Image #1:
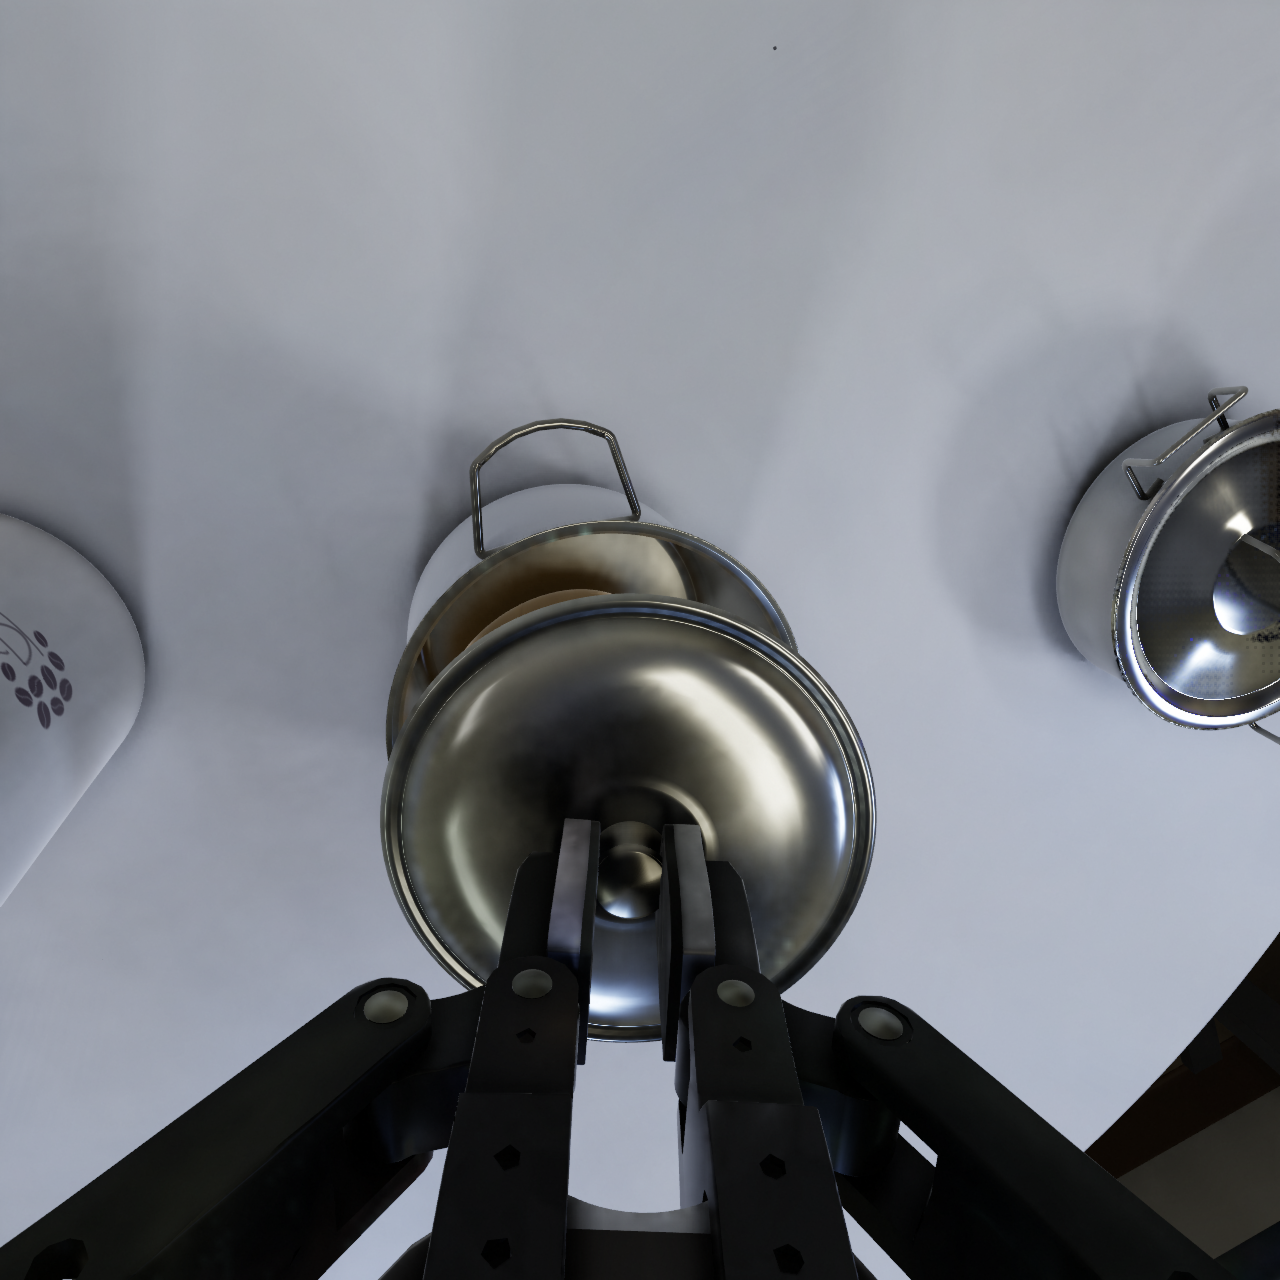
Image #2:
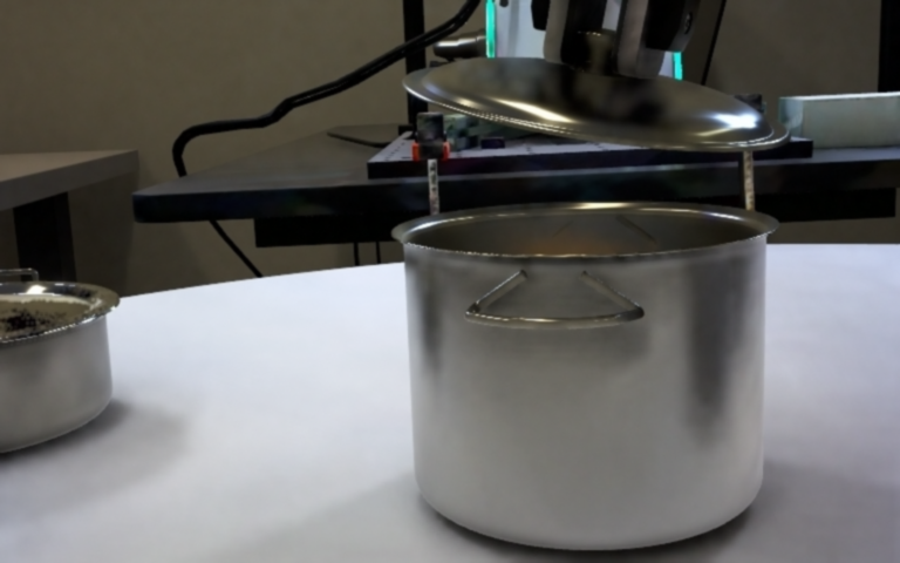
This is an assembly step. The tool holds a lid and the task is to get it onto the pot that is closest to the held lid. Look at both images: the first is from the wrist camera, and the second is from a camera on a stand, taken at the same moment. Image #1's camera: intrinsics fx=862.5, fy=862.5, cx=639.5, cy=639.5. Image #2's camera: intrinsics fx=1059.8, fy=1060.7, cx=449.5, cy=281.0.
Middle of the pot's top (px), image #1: (606, 729)
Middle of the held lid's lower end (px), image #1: (629, 834)
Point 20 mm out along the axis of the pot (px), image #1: (624, 772)
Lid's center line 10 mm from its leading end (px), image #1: (630, 860)
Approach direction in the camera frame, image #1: [-0.22, -0.33, 0.92]
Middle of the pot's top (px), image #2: (580, 223)
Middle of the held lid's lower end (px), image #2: (593, 105)
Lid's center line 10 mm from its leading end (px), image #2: (599, 65)
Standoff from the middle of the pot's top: 29 mm
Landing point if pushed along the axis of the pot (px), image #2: (595, 218)
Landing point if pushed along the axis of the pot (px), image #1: (602, 766)

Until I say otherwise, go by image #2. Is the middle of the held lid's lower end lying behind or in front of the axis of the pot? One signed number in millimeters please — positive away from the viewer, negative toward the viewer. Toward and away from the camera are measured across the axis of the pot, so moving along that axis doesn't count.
8

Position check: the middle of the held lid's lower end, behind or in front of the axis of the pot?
Behind

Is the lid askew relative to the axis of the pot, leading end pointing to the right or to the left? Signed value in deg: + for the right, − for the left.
-9.8

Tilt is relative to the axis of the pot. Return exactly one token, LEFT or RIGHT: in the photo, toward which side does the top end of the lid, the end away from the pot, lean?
RIGHT

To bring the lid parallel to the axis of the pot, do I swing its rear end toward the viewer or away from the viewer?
Away

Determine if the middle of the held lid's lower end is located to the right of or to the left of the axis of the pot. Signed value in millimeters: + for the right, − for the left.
4
